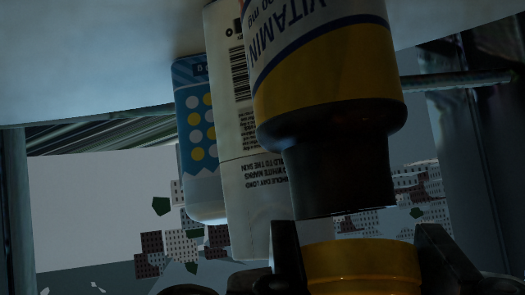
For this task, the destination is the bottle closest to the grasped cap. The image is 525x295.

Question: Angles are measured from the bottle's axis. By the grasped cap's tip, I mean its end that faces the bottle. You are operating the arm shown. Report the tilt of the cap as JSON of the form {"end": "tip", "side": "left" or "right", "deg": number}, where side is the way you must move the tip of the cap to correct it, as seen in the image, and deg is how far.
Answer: {"end": "tip", "side": "left", "deg": 3.9}
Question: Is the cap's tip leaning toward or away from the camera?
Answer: It's leaning away from the camera.
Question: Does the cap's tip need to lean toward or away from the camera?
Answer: It needs to lean toward the camera.
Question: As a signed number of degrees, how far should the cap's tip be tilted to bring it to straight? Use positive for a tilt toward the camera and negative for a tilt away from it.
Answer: +15.1°
